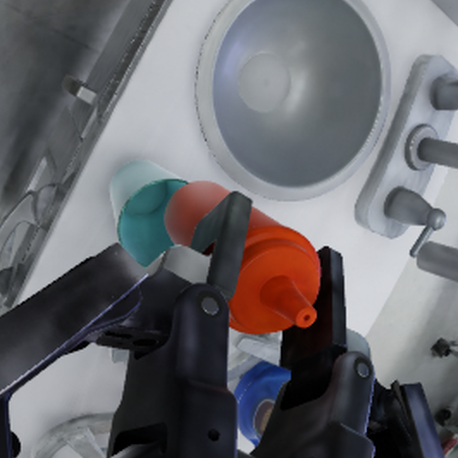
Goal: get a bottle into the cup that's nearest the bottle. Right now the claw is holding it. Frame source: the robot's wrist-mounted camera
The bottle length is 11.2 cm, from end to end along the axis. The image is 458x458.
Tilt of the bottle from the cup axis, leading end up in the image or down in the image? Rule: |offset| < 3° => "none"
Down
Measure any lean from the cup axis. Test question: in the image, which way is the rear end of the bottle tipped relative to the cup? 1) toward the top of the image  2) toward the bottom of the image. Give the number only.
1
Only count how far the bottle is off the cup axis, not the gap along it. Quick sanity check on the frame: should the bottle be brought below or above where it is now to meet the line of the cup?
Below
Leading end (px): [200, 216]
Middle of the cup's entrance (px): [167, 226]
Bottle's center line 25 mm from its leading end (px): [214, 230]
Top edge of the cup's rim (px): [167, 180]
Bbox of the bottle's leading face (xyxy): [163, 180, 236, 250]
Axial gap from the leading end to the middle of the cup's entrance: 0.0079 m
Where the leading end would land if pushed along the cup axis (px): [195, 210]
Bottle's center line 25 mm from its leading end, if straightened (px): [220, 235]
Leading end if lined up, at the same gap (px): [172, 232]
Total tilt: 9°
